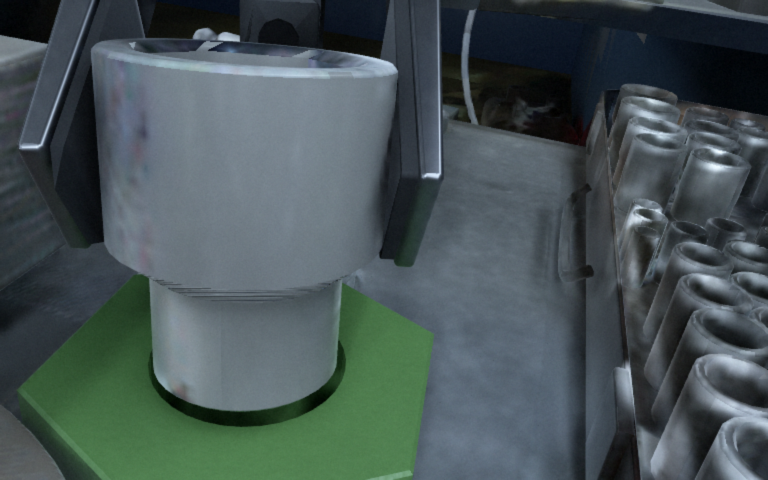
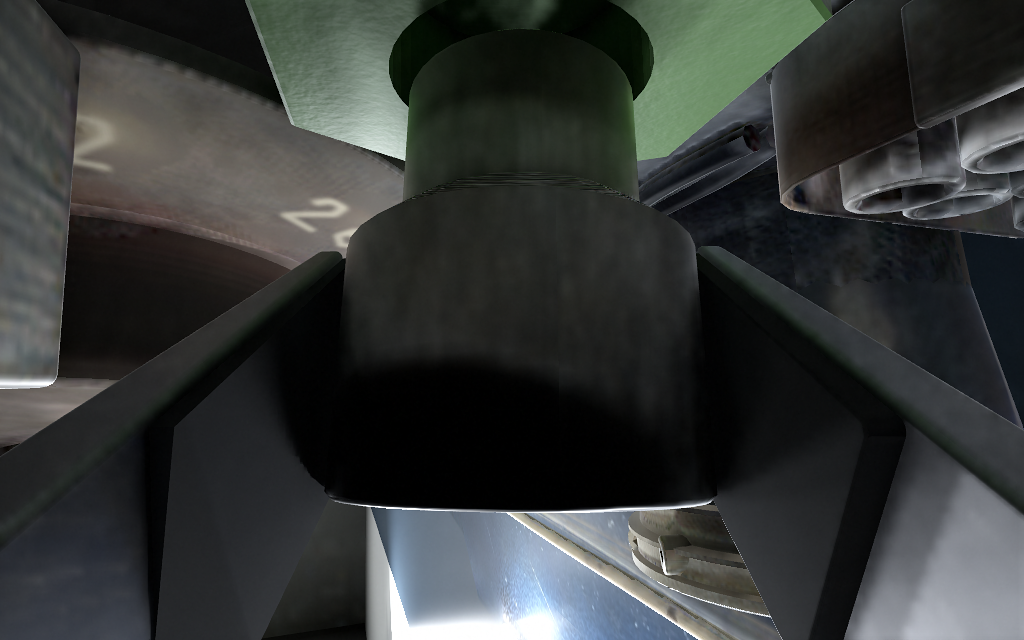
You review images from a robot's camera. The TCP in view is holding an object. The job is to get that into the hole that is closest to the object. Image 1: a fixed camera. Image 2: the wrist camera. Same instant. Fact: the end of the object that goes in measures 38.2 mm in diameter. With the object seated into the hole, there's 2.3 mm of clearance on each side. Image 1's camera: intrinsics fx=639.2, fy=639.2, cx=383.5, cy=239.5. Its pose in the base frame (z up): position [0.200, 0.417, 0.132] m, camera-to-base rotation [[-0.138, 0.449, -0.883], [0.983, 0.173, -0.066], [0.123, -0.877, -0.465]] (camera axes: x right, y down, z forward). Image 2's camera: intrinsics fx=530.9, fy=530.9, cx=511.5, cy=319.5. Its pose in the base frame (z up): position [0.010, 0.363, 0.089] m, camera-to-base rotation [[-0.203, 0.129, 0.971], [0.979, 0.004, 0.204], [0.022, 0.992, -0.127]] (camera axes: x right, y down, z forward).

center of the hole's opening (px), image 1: (250, 356)
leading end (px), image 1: (247, 360)
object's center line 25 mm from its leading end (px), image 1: (249, 252)
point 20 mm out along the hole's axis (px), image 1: (252, 280)
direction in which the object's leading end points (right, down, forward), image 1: [-0.09, 0.93, 0.35]
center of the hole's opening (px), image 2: (520, 81)
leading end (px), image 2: (520, 111)
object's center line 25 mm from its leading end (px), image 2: (520, 243)
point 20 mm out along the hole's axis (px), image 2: (523, 197)
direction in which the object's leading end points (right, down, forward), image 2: [0.01, -0.97, 0.26]
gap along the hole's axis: 2.7 mm
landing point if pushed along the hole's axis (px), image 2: (520, 96)
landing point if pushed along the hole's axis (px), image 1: (247, 370)
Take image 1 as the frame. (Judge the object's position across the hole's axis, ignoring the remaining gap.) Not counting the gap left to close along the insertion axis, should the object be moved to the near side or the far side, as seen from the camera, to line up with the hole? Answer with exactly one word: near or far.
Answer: far
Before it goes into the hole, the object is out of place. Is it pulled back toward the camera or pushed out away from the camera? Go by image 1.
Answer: Pulled back
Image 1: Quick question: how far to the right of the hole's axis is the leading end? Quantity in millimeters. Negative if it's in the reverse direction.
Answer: -0.5
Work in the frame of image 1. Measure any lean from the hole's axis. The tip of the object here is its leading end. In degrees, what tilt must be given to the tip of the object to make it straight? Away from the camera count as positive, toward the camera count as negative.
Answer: +8°
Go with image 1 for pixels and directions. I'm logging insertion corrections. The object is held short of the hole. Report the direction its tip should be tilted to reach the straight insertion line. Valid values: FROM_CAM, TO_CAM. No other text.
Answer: FROM_CAM
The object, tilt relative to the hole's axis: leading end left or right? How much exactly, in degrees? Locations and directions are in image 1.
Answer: right, 1°
